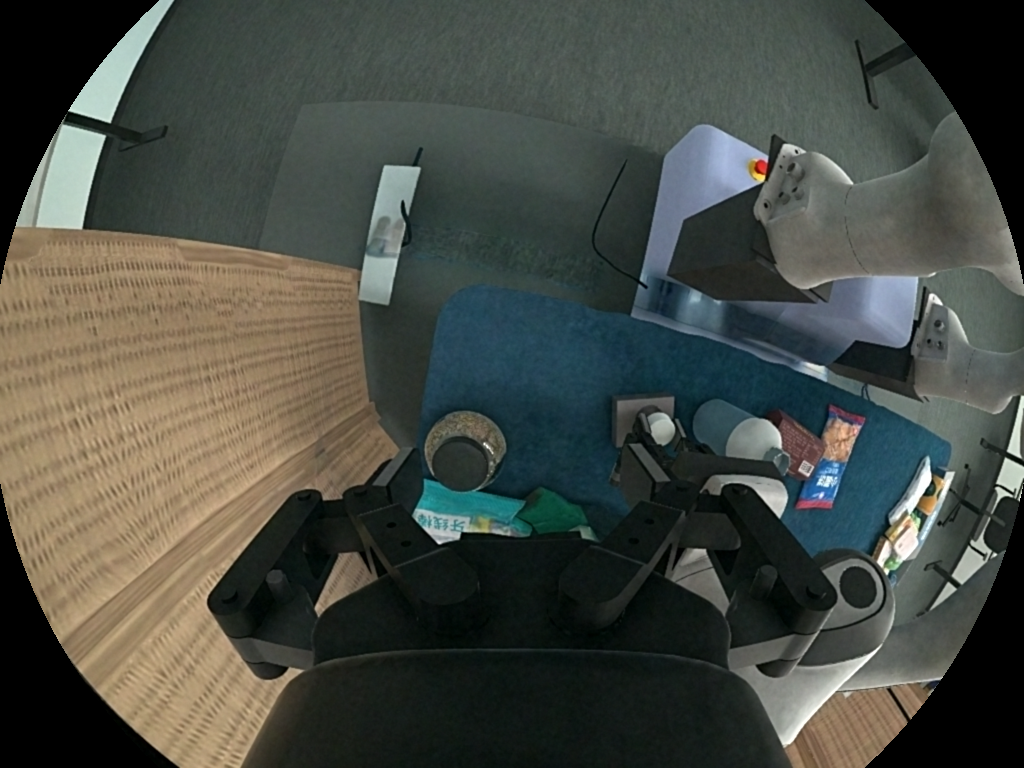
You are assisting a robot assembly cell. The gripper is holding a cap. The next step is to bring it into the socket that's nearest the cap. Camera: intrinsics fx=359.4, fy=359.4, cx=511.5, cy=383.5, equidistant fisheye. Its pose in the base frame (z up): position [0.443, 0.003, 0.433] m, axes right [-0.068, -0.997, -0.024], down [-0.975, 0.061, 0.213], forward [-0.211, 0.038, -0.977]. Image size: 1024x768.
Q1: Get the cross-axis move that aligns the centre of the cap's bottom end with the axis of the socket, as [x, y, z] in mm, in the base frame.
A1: [1.2, 2.2, 0.0]
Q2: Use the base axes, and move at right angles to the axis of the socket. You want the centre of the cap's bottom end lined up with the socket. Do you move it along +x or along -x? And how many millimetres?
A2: 1.2 mm +x
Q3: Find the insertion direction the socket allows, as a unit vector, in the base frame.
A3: [0.00, 0.00, -1.00]
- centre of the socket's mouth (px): x=649, y=420
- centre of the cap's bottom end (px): x=656, y=426
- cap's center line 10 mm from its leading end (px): x=658, y=430
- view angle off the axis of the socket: 27°
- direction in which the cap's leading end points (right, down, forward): [0.08, -0.40, 0.91]
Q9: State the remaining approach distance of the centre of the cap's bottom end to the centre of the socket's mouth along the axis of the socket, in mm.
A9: Unclear at this size: roughly 0 to 42 mm. A closer look would settle it.
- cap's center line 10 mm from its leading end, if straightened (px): x=659, y=428
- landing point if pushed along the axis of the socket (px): x=651, y=421
